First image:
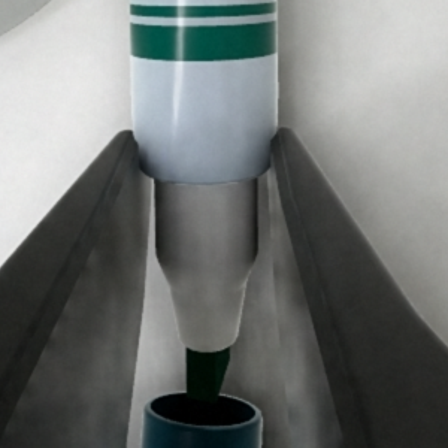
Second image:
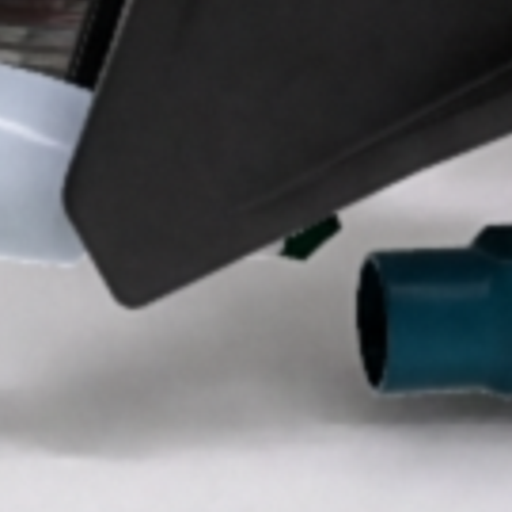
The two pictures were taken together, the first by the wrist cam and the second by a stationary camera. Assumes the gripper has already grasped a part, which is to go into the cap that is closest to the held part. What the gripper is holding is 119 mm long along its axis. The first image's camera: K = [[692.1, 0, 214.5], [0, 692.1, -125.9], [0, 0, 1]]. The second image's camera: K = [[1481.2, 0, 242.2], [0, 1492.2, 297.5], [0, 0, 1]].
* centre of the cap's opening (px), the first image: (202, 408)
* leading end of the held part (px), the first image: (206, 392)
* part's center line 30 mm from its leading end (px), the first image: (202, 104)
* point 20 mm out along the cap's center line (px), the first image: (213, 219)
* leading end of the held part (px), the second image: (333, 231)
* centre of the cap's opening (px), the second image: (371, 323)
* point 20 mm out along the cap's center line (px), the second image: (165, 334)
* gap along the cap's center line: 3.8 mm
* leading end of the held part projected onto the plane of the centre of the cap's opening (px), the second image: (372, 229)
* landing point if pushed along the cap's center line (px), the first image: (203, 435)
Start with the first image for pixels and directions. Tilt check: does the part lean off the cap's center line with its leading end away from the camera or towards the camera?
away
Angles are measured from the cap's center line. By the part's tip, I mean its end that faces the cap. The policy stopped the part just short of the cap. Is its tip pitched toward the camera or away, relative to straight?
Its tip is pitched away from the camera.
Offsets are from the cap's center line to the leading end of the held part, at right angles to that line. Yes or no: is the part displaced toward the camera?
Yes
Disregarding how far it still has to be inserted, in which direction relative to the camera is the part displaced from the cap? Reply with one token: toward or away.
toward
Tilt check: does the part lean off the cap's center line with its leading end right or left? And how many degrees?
right, 4°
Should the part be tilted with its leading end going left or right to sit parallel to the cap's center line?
left
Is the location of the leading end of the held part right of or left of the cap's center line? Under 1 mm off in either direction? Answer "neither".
neither
